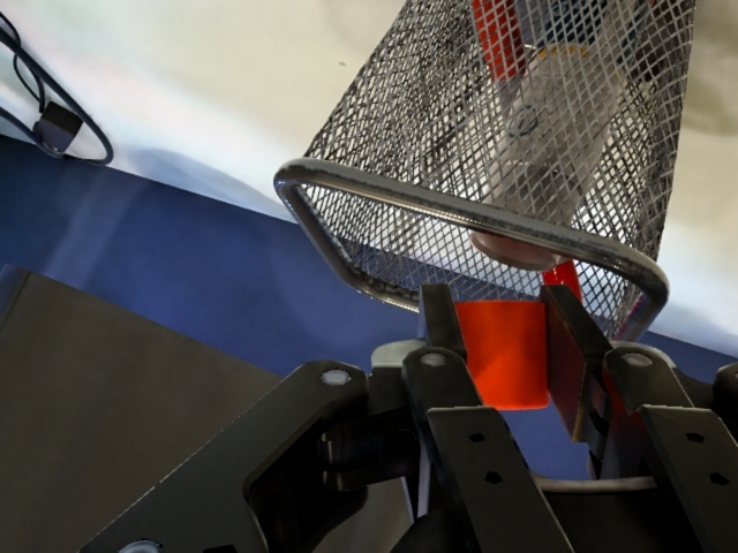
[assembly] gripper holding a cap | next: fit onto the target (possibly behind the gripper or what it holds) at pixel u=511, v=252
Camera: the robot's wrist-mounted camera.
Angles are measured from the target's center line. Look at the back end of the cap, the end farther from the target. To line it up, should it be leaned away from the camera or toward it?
Toward it
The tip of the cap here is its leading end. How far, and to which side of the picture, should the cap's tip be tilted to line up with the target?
20.8° to the right
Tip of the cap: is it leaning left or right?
Left.
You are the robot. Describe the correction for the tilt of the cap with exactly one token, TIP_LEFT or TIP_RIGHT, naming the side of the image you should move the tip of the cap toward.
TIP_RIGHT
